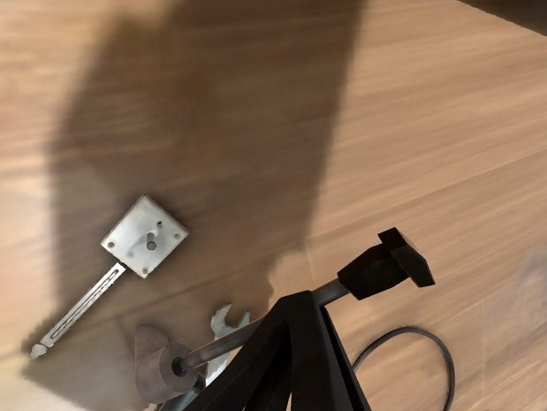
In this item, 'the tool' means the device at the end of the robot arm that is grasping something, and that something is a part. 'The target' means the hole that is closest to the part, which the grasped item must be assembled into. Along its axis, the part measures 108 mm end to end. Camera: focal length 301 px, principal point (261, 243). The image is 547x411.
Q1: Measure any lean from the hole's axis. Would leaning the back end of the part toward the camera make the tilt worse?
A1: No
